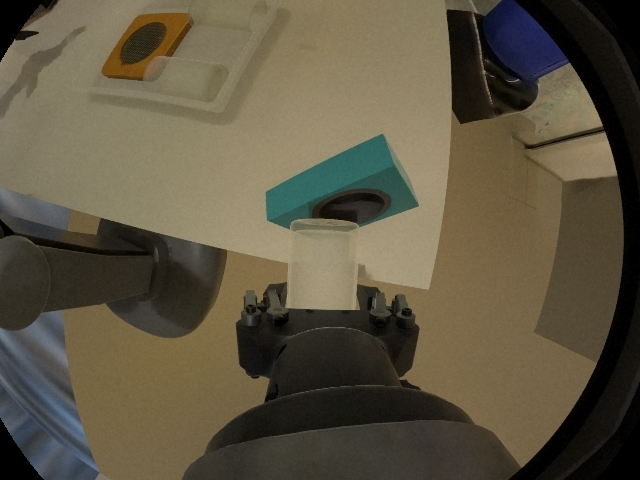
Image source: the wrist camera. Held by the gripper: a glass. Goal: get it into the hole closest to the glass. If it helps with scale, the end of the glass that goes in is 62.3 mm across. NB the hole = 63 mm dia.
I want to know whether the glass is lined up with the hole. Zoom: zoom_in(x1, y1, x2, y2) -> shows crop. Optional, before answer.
zoom_in(170, 150, 410, 390)
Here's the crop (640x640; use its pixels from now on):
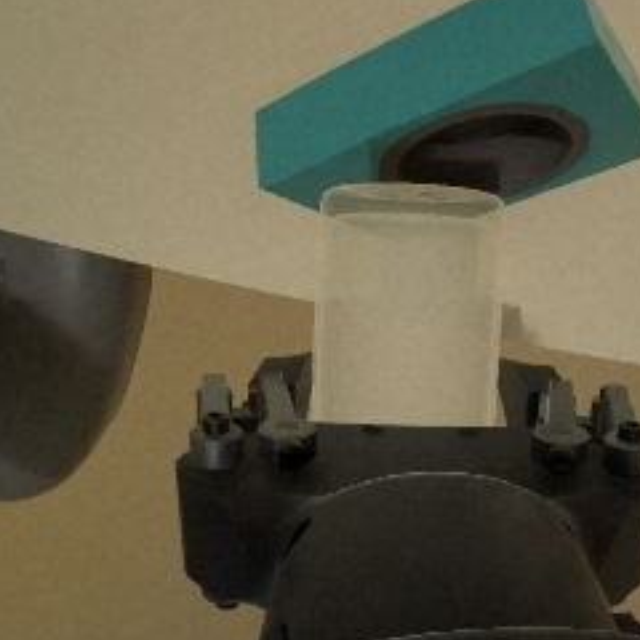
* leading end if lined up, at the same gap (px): [491, 187]
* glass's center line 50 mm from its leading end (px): [406, 341]
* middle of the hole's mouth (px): [485, 160]
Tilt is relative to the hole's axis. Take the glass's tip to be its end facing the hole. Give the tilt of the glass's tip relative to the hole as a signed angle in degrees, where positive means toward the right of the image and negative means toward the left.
+13°
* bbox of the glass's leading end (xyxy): [325, 181, 501, 202]
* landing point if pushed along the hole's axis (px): [409, 166]
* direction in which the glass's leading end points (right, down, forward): [0.05, -1.00, 0.04]
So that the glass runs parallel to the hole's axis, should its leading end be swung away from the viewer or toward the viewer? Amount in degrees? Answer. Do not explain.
away, 17°
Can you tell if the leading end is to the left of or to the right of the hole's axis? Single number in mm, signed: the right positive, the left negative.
-26.4
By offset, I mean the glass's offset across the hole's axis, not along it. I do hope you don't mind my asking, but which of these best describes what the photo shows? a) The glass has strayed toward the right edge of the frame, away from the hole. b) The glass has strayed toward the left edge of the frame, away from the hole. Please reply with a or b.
b
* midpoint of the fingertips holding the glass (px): [404, 362]
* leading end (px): [413, 193]
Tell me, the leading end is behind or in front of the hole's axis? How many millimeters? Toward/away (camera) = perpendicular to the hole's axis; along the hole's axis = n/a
in front, 6.7 mm
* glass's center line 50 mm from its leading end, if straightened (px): [436, 337]
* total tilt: 21°
